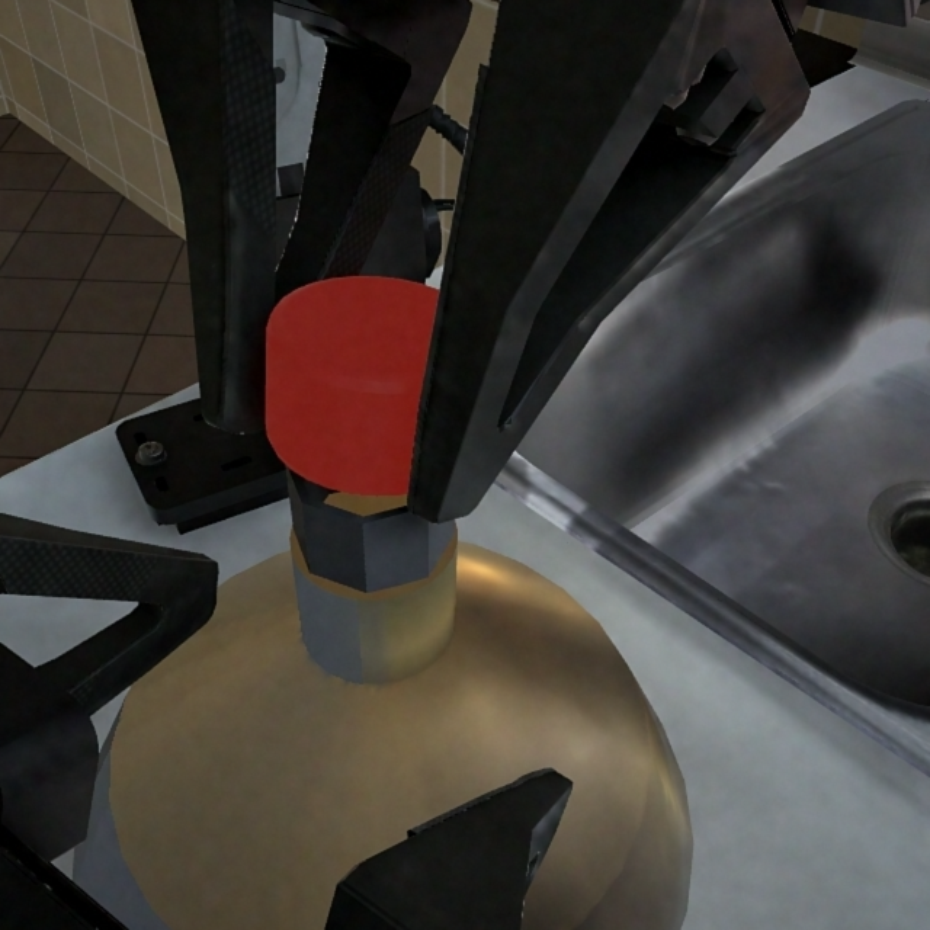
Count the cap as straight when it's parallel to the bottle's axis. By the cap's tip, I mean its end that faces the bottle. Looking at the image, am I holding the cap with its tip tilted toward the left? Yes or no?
Yes
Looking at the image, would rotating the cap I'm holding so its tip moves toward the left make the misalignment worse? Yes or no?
Yes
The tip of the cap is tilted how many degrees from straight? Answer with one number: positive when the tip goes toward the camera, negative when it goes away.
+7.1°
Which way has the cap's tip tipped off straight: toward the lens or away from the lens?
Toward the lens, by 7.1°.
